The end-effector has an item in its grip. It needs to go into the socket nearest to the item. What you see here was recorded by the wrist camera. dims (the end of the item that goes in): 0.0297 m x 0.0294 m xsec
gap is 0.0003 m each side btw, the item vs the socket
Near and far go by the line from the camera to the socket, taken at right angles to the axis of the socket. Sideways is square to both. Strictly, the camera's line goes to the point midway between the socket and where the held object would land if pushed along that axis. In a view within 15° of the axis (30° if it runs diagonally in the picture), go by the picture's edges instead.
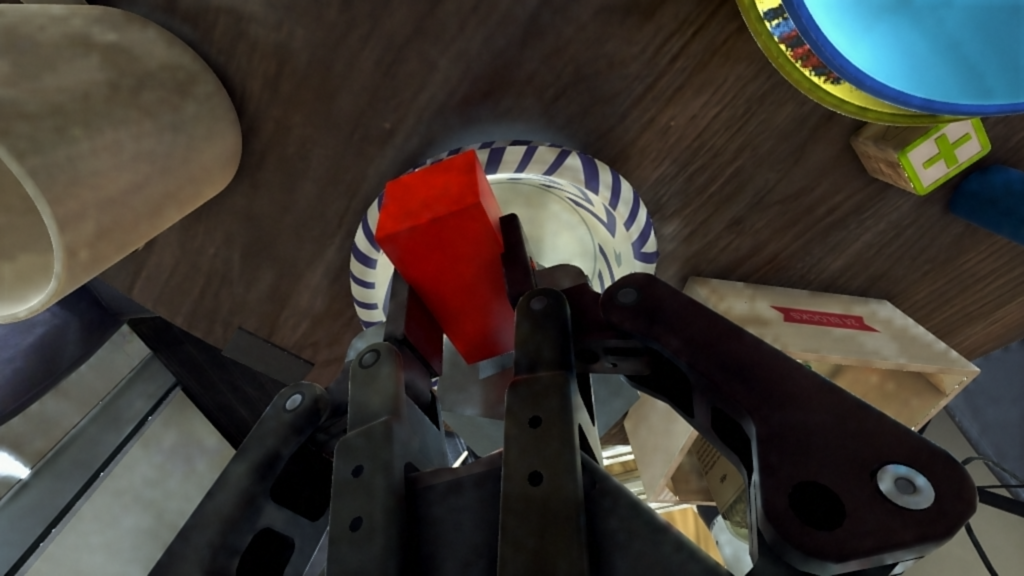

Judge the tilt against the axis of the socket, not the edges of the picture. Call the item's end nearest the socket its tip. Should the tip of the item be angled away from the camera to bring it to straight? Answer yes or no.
no
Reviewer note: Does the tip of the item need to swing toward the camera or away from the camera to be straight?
The tip needs to swing 13° toward the camera.
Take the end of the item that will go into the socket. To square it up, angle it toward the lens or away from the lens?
Toward the lens
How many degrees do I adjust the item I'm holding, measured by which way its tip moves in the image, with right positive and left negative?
4°
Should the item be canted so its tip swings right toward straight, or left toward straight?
Right
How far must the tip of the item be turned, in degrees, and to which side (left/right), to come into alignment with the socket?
4 degrees, right
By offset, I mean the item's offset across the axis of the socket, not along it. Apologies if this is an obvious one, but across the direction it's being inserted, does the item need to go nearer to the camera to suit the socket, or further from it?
further
